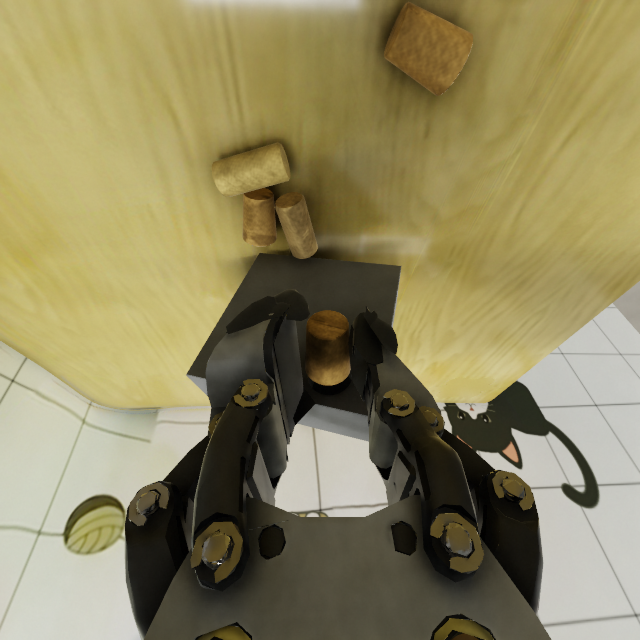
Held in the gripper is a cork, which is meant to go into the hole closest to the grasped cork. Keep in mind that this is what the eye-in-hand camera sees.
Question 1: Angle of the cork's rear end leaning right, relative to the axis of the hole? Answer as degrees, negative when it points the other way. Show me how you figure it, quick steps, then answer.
Leading end at x=327, y=366
30 mm back along its center line: x=327, y=324
If it were straight, that would be at x=320, y=330
The difference has a component of 8.0 px right
At about 2.4 px/mm, that's 8.0 / 2.4 = 3.3 mm
Its rear end leans asin(3.3 / 30) = 6° that way, so its leading end points left
Answer: 6

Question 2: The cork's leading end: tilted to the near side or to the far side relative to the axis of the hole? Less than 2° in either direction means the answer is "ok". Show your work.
Leading end at x=327, y=366
30 mm back along its center line: x=327, y=324
If it were straight, that would be at x=320, y=330
The difference has a component of 5.4 px to the far side
At about 1.92 px/mm, that's 5.4 / 1.92 = 2.8 mm
Its rear end leans asin(2.8 / 30) = 5° that way, so its leading end points to the near side
Answer: Near side

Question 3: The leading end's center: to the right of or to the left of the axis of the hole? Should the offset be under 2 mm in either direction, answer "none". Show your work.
Leading end at x=327, y=366, hole at x=329, y=373
Gap along the axis ≈ 7.9 mm
Pushed straight in, it lands at x=329, y=373
Its miss has a component of 0.4 px left
Scale that way ≈ 1.94 px/mm
Offset = 0.4 / 1.94 = 0.2 mm
Answer: none

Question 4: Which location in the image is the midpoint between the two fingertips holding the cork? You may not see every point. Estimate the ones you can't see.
x=326, y=327

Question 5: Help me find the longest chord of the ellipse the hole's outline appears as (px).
46 px

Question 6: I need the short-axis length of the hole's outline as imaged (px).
41 px

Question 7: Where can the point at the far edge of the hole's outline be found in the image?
x=325, y=354

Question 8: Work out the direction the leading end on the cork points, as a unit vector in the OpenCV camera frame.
[0.02, 0.70, 0.71]

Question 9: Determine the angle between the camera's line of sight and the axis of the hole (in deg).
28°

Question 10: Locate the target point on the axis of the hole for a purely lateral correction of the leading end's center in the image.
x=328, y=366

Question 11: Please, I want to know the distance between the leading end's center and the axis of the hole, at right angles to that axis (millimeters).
0.2 mm
